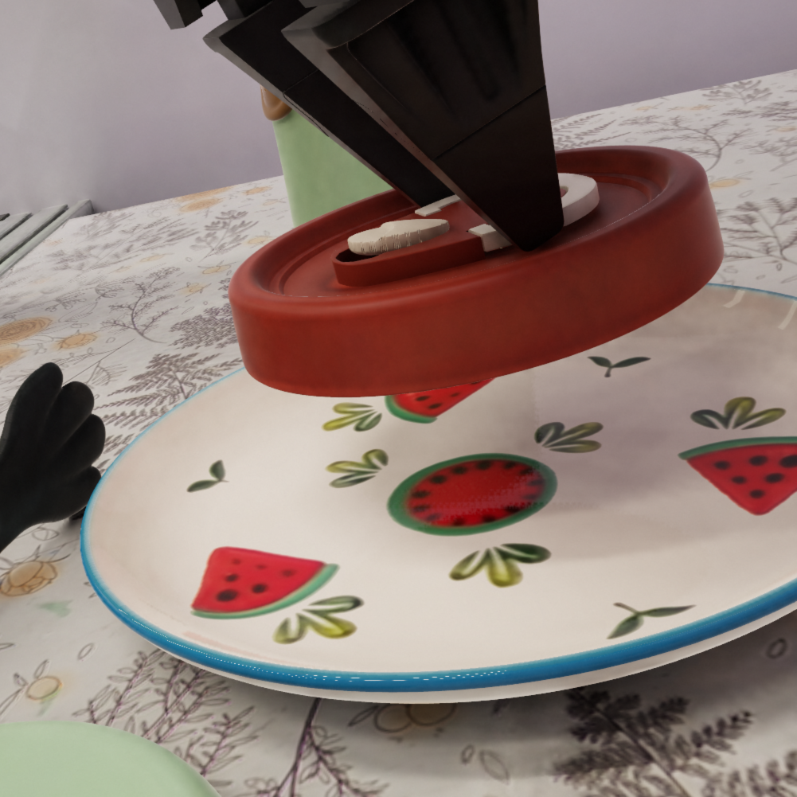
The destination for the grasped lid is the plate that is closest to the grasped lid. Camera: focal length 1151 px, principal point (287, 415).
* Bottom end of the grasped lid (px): (471, 295)
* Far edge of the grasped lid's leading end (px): (460, 237)
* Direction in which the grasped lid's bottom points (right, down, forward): [0.27, 0.90, 0.35]
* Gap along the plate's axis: 30.6 mm
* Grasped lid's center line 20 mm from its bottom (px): (453, 217)
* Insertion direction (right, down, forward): [0.23, 0.90, 0.38]
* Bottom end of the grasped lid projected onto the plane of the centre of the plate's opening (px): (491, 407)
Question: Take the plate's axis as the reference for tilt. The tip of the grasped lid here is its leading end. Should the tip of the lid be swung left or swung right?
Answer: It should be swung left.
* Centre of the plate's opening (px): (477, 423)
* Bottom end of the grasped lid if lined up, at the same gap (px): (456, 309)
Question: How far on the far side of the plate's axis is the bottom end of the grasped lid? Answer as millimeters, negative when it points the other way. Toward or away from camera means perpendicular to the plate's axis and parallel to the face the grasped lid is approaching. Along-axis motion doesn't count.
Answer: +8.5
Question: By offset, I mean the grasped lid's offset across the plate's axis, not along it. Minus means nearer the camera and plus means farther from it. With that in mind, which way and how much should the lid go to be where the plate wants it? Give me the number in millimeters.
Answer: -8.5 mm
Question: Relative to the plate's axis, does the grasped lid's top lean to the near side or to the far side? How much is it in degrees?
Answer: Far side, 1 degree
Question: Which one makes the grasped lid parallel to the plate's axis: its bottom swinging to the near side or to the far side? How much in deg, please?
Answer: Far side, 1 degree
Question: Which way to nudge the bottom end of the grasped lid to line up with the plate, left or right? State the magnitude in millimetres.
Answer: Left, 4.2 mm
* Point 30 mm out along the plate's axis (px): (457, 311)
